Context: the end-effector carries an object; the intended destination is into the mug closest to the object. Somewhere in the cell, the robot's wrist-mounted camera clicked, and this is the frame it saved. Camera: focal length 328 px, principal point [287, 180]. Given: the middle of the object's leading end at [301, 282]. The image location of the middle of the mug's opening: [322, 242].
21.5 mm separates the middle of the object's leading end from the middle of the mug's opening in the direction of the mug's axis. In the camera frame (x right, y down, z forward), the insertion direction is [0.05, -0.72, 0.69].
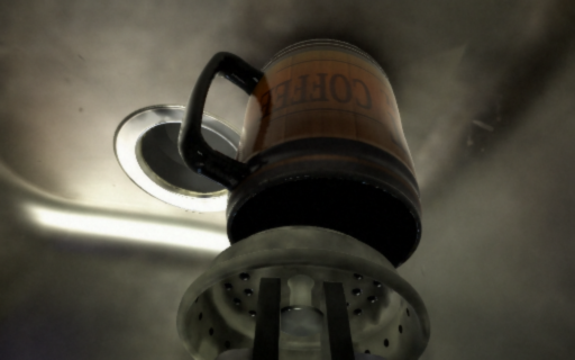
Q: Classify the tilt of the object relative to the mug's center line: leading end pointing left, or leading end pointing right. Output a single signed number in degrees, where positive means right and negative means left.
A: -1
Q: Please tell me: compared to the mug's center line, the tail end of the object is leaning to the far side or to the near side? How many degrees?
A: Near side, 10 degrees
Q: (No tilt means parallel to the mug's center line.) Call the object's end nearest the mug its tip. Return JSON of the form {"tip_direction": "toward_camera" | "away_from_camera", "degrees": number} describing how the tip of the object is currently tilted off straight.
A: {"tip_direction": "away_from_camera", "degrees": 10}
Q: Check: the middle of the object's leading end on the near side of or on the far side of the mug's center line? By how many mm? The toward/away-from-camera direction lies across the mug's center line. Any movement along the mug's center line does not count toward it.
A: Near side, 4.8 mm
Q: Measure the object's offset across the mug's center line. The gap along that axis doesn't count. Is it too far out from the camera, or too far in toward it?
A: Too far in toward the camera, 4.8 mm.
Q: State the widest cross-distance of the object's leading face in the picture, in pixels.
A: 164 px
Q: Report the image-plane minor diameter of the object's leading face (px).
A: 104 px
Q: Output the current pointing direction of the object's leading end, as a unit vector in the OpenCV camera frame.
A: [0.05, -0.59, 0.81]
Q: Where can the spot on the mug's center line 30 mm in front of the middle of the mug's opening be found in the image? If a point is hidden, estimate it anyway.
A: [324, 310]
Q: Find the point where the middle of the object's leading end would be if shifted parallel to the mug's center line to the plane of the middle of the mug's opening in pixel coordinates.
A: [302, 235]
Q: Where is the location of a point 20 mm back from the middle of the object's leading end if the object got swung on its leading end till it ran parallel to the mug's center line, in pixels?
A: [300, 337]
